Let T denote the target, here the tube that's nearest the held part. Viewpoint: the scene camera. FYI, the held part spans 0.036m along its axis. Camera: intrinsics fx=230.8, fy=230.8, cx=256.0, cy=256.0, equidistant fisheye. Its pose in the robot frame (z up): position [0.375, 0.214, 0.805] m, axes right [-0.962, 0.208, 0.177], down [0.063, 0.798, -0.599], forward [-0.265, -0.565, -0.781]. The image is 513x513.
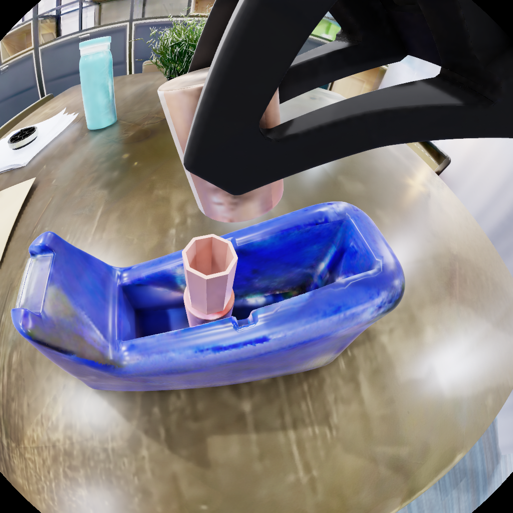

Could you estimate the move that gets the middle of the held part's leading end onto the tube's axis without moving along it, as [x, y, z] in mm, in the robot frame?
[8.4, 3.1, 0.0]
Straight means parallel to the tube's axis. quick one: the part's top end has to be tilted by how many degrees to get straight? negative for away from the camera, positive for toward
-2°
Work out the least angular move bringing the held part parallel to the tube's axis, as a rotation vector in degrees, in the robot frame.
[-1, -16, 0]
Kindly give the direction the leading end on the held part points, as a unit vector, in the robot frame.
[-0.28, 0.01, -0.96]
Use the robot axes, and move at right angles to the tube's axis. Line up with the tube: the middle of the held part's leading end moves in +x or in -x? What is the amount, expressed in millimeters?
+x, 8.4 mm
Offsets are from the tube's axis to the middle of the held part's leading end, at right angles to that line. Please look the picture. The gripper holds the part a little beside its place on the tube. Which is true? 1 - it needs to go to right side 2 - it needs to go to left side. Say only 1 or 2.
2
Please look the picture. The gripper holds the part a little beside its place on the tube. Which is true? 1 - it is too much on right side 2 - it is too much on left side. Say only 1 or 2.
1
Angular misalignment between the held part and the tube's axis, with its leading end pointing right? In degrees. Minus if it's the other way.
16
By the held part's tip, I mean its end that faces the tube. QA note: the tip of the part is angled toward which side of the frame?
Right
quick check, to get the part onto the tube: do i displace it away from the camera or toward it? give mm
toward the camera, 4.6 mm
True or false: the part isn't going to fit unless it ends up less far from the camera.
True
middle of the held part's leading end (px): [239, 192]
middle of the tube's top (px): [209, 255]
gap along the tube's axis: 26.1 mm
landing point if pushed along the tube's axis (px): [231, 247]
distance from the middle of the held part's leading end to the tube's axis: 9.0 mm
